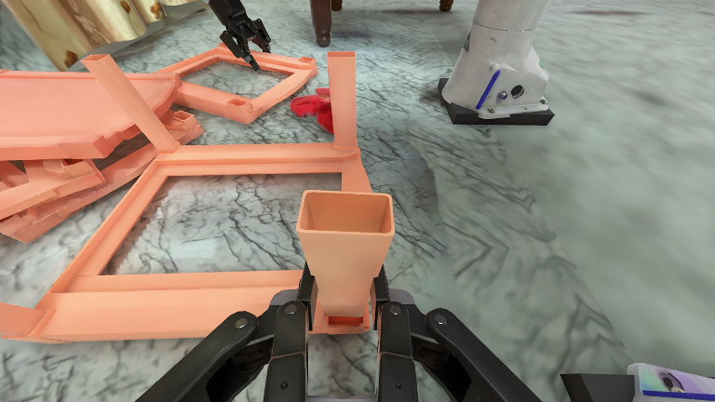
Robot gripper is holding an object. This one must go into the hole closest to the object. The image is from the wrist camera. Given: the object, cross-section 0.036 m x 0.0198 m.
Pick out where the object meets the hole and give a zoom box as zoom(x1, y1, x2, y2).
zoom(270, 260, 390, 380)
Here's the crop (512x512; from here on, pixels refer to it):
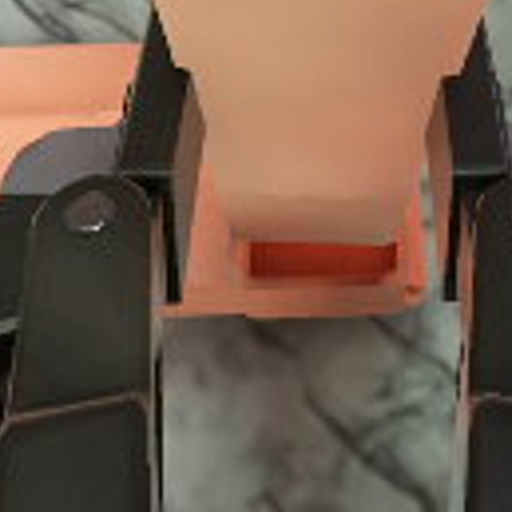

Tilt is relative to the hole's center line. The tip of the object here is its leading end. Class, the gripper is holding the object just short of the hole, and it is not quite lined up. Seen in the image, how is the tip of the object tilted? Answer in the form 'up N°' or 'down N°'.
up 1.5°

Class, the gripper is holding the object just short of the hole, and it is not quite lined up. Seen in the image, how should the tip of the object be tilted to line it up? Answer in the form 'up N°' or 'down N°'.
down 1.5°

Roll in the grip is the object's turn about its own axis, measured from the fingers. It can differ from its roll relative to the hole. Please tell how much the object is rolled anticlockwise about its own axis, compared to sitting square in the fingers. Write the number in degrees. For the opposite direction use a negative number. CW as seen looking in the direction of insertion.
-1.7

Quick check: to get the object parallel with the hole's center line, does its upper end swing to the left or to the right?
left

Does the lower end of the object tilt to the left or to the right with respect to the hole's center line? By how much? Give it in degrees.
left, 3.2°

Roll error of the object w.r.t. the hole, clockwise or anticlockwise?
clockwise

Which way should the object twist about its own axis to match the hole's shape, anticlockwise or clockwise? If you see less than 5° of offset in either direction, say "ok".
ok

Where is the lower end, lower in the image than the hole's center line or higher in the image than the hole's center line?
higher

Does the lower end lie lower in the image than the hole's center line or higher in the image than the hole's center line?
higher
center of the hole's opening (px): [318, 228]
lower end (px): [315, 193]
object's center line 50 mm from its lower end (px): [317, 129]
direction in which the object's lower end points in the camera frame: [-0.05, 0.60, 0.80]
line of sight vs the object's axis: 12.0°
